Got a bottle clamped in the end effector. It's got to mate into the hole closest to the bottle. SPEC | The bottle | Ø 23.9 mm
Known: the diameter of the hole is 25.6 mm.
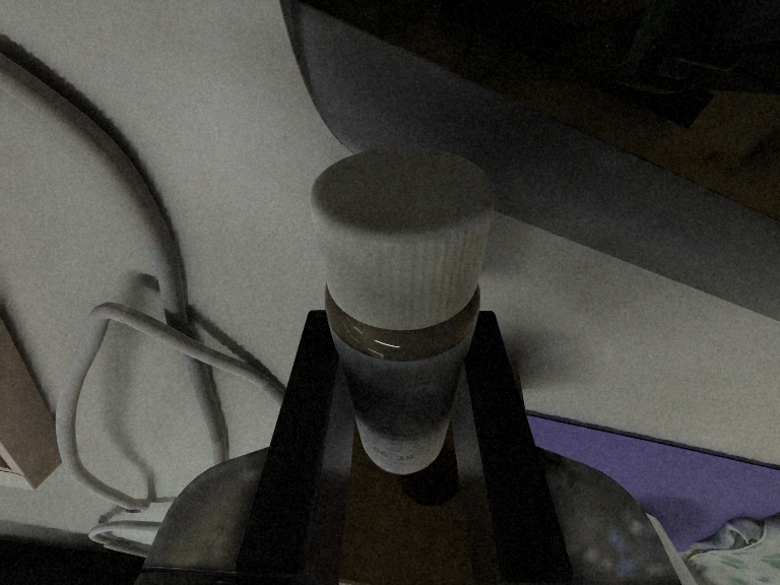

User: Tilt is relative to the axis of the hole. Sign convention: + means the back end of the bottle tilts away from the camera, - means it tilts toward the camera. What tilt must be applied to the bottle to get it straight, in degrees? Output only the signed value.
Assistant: +16
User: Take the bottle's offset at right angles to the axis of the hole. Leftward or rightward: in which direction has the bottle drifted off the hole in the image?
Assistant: Leftward
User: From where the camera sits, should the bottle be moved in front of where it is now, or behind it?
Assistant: behind
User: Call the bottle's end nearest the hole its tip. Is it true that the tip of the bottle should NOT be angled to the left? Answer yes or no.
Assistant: yes
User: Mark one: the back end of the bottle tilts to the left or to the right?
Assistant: right
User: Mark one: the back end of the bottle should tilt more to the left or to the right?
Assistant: left
